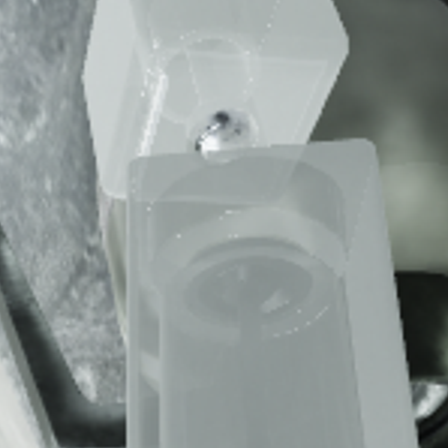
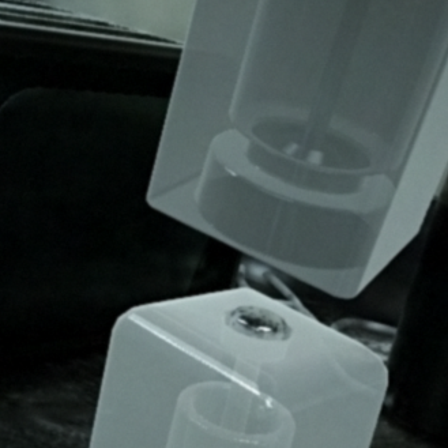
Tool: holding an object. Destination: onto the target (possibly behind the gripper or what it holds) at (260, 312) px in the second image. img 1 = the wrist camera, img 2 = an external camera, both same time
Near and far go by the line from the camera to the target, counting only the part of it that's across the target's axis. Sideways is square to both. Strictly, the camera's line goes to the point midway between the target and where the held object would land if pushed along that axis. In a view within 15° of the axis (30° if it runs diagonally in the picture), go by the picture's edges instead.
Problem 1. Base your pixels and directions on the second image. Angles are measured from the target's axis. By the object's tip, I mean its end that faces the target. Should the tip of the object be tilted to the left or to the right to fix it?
The tip should be tilted to the right.
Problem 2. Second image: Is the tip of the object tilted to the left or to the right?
The tip is tilted to the left.
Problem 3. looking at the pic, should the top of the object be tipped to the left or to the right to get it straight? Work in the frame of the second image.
left
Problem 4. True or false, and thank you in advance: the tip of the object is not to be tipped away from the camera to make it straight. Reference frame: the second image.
True
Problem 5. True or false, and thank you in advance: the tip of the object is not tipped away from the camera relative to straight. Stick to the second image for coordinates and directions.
False
